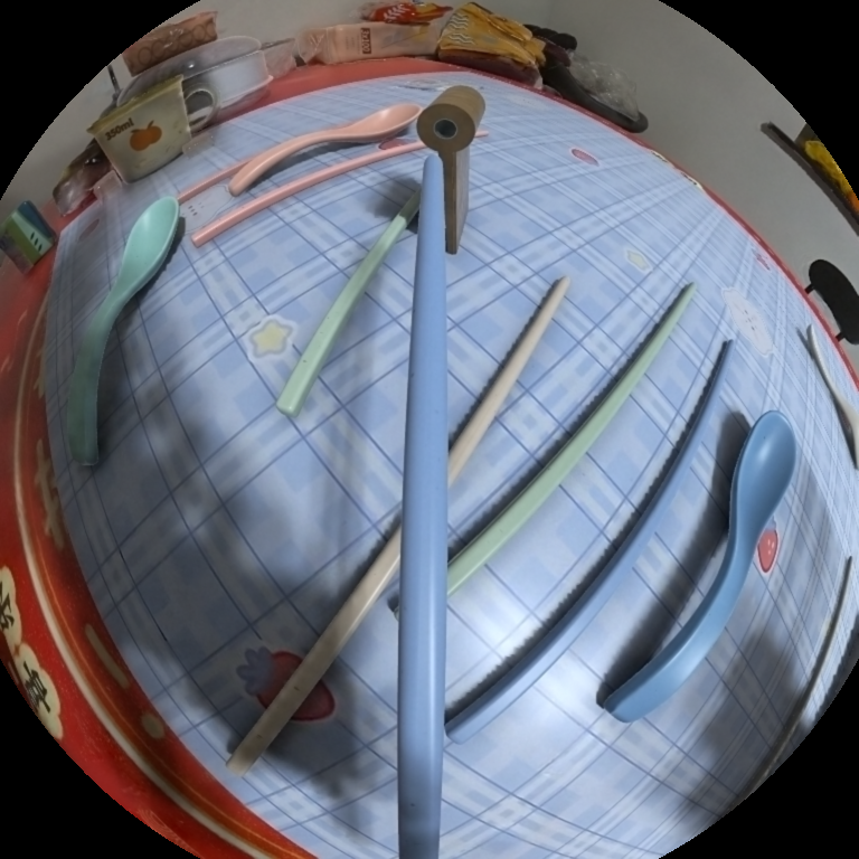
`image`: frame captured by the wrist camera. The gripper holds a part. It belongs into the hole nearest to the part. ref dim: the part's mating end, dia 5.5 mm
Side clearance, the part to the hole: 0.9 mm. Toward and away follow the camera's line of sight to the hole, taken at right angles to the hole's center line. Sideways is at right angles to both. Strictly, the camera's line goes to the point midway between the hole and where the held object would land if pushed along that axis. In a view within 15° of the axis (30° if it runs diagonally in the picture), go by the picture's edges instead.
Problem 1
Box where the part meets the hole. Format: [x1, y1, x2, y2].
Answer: [380, 90, 500, 210]
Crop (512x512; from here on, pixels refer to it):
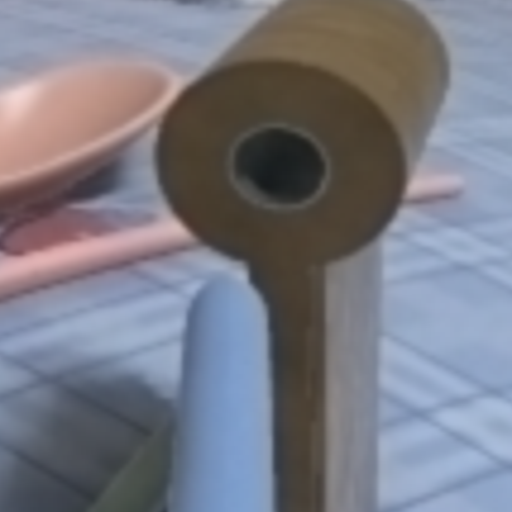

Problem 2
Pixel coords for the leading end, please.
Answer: (227,286)

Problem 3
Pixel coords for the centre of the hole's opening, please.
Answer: (278,167)

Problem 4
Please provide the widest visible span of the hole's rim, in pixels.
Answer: 94 px

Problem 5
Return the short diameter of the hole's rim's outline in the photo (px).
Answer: 77 px

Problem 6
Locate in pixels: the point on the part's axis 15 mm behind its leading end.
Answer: (225,382)

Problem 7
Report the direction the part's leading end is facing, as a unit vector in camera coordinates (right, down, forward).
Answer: [0.02, -0.95, 0.32]

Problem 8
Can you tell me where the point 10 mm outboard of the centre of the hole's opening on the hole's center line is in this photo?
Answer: (254,203)

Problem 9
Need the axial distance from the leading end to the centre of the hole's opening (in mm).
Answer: 22.9 mm

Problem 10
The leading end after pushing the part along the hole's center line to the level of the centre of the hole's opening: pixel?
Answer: (285,191)

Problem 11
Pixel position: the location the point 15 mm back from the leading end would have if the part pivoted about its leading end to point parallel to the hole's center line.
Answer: (177,372)

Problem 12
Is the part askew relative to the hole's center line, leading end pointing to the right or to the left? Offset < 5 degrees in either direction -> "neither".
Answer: Left

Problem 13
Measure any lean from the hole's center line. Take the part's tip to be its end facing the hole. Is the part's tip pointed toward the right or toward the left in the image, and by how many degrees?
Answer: Toward the left, 11°

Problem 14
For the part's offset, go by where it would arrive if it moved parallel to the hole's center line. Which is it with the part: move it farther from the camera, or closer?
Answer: Move it closer to the camera, 1.7 mm.

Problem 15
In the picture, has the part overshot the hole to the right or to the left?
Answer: It has overshot to the right.

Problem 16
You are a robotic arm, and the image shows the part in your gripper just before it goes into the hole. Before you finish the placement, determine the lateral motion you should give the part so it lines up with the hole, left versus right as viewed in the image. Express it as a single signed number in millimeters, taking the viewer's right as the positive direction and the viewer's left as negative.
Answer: -1.6 mm

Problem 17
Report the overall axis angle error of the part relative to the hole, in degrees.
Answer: 11 degrees

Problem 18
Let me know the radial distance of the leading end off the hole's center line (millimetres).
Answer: 2.3 mm
